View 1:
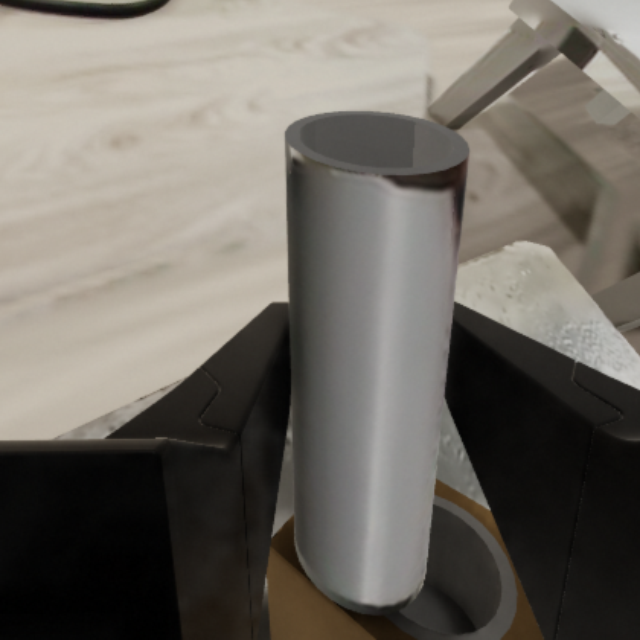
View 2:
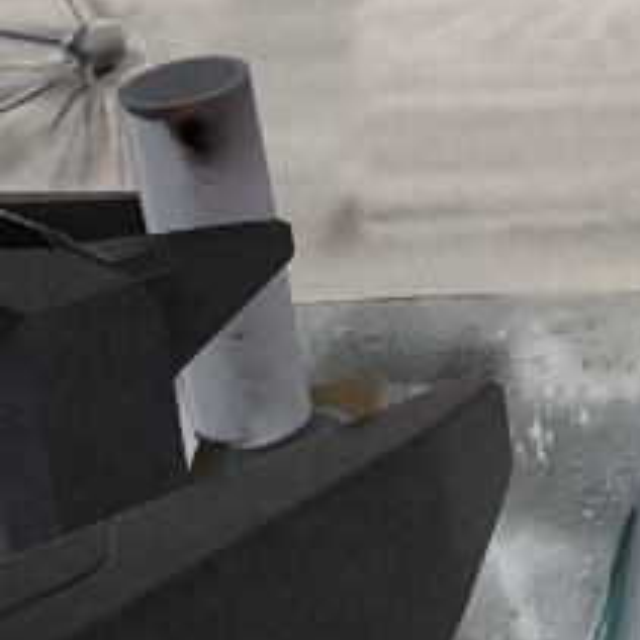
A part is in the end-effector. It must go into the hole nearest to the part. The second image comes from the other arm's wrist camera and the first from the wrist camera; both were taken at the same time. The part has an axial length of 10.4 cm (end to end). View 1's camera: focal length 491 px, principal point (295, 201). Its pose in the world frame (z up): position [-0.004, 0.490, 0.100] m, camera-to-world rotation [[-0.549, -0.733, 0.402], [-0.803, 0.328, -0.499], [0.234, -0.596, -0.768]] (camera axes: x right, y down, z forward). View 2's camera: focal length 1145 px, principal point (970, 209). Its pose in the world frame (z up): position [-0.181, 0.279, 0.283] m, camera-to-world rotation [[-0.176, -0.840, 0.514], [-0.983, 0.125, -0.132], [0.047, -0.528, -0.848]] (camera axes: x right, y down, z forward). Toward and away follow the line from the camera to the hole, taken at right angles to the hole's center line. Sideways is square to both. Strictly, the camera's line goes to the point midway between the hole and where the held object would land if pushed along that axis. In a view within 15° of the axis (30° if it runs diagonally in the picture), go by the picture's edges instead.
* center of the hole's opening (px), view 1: (427, 558)
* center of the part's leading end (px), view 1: (357, 547)
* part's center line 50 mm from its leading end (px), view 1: (363, 379)
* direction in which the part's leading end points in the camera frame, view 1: [0.02, 0.94, 0.33]
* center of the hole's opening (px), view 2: (285, 443)
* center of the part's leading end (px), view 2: (253, 419)
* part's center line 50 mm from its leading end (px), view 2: (221, 263)
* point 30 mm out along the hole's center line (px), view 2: (267, 349)
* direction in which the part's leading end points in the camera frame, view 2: [-0.07, 0.92, 0.38]
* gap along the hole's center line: 1 mm
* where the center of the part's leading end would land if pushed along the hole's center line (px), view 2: (254, 423)
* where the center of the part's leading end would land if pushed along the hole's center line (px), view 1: (357, 551)

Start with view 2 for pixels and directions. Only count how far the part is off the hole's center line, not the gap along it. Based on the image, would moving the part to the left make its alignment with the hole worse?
Yes

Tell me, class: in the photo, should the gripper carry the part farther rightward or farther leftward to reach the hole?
It should carry it farther rightward.

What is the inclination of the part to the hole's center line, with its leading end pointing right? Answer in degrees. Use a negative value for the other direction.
0

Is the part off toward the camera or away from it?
away

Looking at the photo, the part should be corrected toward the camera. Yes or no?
Yes

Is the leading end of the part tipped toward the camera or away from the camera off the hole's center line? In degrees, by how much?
away, 1°

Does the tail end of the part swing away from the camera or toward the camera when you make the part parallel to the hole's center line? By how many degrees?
away, 1°

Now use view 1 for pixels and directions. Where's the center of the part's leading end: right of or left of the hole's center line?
left

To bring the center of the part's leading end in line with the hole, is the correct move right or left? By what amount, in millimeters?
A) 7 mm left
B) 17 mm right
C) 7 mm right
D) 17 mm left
B
